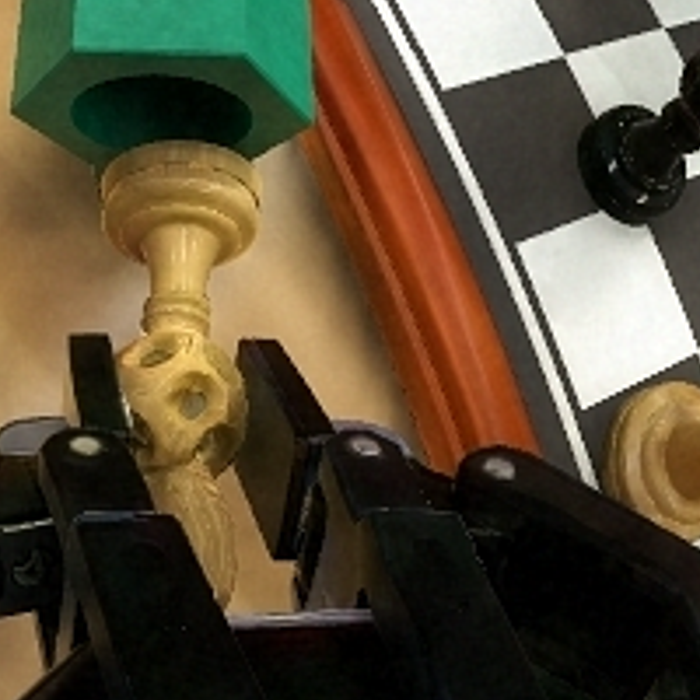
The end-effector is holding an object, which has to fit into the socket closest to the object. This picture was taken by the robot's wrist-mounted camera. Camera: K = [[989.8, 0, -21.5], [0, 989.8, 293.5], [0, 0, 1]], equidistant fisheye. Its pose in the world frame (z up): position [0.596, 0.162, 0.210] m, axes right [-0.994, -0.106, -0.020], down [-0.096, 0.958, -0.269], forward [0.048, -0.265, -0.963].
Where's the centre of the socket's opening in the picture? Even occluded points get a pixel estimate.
(161, 119)

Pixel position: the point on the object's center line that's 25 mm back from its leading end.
(178, 306)

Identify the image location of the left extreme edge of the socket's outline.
(69, 115)

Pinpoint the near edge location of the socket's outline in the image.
(161, 74)

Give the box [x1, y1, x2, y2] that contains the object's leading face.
[101, 140, 262, 232]

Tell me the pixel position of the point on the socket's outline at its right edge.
(253, 124)

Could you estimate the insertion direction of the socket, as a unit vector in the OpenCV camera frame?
[0.11, -0.96, 0.27]

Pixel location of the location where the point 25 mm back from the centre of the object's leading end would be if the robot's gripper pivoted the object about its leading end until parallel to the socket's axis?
(175, 316)

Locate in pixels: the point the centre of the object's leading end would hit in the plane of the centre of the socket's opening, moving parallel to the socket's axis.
(182, 171)

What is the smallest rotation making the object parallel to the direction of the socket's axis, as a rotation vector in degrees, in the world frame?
[-12, 0, 1]

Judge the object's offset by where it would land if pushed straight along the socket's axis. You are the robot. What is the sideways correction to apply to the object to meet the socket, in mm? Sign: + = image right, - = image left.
-4 mm

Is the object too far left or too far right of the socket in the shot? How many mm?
Right, 4 mm

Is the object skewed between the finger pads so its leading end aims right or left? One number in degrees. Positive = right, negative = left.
5

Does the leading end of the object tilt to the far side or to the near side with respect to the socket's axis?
far side

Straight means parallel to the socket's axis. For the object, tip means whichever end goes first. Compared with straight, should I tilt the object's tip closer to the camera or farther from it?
Closer to the camera.

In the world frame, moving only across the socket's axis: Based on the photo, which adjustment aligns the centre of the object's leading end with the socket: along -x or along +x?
+x

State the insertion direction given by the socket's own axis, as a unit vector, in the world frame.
[0.00, -1.00, 0.00]

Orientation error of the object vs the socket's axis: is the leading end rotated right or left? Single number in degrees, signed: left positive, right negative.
1

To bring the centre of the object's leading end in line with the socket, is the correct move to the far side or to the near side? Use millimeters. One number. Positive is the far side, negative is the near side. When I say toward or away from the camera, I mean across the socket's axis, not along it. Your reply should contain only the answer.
-22

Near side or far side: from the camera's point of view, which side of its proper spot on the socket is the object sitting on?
Far side
